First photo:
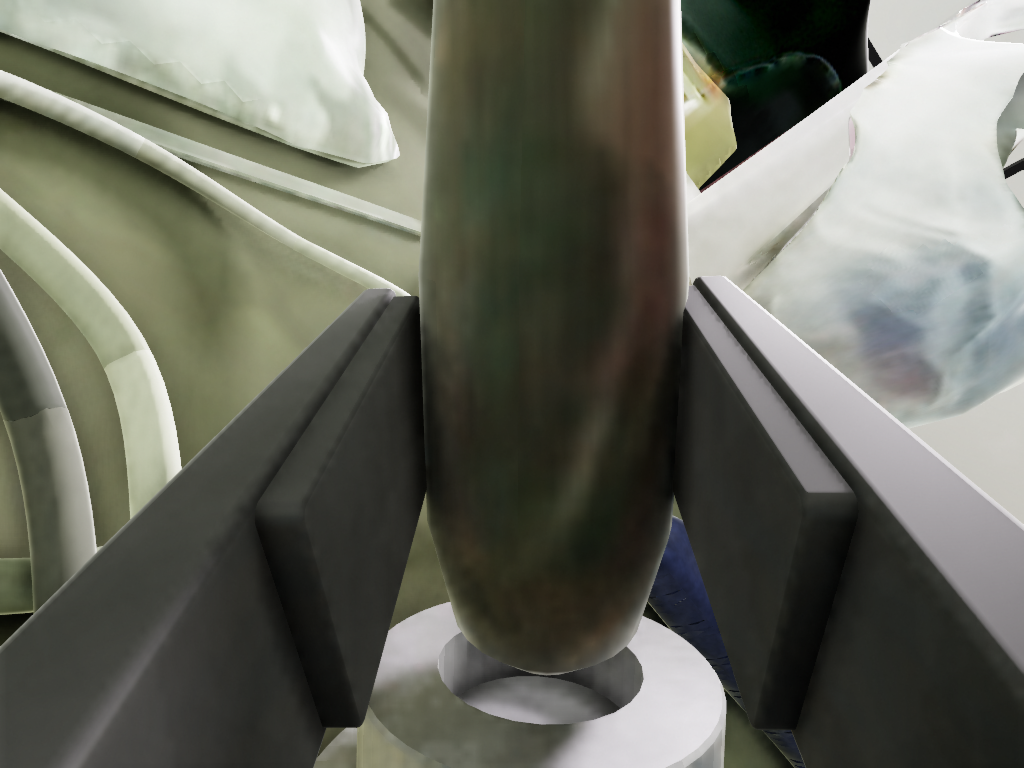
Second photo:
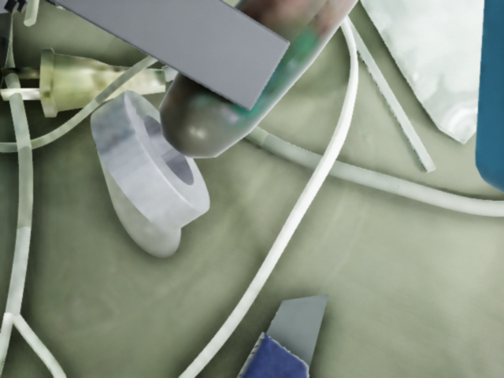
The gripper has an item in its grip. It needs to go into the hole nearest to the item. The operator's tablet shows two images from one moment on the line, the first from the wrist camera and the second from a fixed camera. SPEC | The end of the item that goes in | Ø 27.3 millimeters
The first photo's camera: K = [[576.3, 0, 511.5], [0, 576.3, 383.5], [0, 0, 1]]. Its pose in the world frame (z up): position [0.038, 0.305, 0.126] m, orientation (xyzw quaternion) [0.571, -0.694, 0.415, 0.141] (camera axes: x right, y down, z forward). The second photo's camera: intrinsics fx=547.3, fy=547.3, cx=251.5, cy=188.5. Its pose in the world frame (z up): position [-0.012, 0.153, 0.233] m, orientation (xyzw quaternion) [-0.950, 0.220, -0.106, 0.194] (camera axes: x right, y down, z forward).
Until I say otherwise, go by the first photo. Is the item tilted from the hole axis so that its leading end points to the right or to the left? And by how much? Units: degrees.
Right, 1°
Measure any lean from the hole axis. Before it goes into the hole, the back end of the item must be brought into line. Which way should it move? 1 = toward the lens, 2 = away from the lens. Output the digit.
2
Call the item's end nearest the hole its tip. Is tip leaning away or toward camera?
away
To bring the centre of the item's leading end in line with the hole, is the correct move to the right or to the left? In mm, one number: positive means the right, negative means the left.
-1
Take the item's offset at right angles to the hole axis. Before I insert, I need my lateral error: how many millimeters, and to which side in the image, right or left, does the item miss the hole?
1 mm, right
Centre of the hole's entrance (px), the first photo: [539, 661]
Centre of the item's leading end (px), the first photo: [545, 643]
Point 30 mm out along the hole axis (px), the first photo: [547, 455]
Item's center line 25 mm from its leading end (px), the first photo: [548, 486]
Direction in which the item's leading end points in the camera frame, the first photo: [0.00, 0.96, 0.28]
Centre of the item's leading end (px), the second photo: [175, 146]
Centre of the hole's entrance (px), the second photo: [169, 150]
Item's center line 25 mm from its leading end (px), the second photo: [222, 93]
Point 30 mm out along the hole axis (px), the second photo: [240, 103]
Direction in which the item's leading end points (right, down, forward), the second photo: [-0.67, 0.71, 0.22]
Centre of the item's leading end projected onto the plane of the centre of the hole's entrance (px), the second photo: [169, 150]
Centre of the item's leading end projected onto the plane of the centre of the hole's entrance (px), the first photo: [544, 661]
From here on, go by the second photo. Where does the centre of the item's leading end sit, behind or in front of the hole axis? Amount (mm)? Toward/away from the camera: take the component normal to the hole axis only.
In front, 1 mm
